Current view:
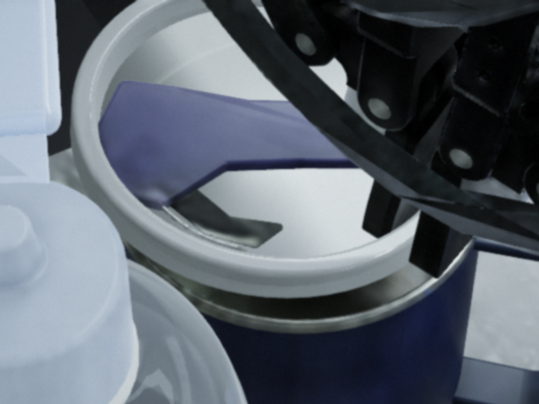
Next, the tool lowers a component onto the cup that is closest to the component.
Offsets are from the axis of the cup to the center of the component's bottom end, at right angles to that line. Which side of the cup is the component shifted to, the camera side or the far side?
The camera side, 0.6 mm.
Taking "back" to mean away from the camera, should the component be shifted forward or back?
back
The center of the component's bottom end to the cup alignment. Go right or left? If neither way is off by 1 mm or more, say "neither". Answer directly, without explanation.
right
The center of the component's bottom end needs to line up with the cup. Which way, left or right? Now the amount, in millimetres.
6.2 mm right
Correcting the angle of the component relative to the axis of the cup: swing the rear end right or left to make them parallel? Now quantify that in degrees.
5.0 degrees left
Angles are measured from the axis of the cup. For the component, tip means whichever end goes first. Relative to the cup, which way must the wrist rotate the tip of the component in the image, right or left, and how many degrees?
Right, 5.0 degrees
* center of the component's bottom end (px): (271, 136)
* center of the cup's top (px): (297, 170)
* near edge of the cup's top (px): (293, 327)
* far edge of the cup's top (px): (301, 30)
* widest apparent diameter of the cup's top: 383 px
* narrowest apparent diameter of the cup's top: 293 px
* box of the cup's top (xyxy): [105, 31, 488, 325]
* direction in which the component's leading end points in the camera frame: [-0.10, 0.61, 0.79]
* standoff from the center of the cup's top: 12.4 mm
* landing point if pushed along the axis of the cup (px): (270, 172)
